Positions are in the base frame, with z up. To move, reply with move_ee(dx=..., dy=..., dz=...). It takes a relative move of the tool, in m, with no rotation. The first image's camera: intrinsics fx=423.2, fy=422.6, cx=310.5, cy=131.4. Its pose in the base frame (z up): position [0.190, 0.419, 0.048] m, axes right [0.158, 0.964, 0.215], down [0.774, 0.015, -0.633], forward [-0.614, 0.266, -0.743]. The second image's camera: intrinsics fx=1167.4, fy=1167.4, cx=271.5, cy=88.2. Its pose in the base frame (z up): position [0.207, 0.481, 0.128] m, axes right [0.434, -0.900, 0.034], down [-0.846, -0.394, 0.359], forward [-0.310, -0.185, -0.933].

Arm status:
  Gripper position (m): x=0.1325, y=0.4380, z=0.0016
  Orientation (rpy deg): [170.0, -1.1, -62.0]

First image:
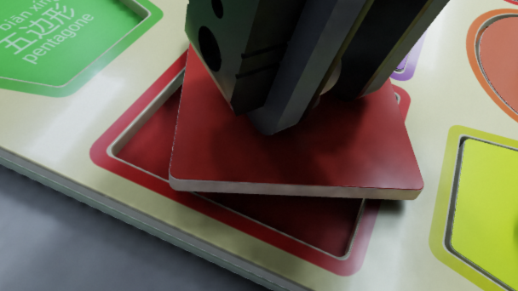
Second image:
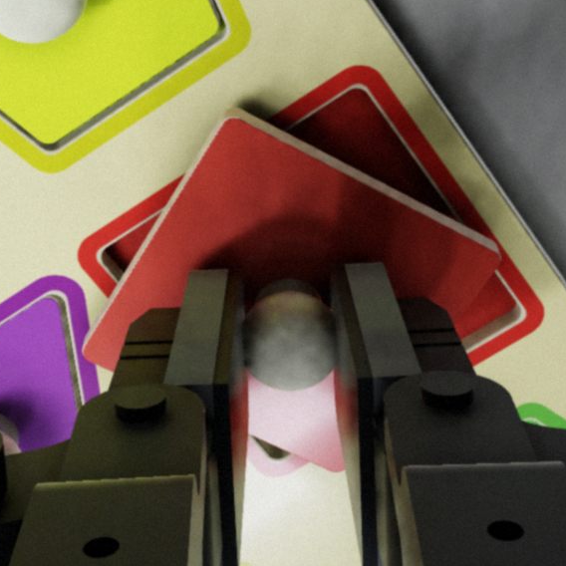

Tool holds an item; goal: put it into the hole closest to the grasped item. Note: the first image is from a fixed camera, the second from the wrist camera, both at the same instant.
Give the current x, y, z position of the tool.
x=0.1325, y=0.4380, z=0.0016
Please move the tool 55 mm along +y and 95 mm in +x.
move_ee(dx=0.0950, dy=0.0550, dz=0.0000)
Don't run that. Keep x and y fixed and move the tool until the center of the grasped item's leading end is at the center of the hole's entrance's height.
move_ee(dx=0.0000, dy=0.0000, dz=-0.0022)
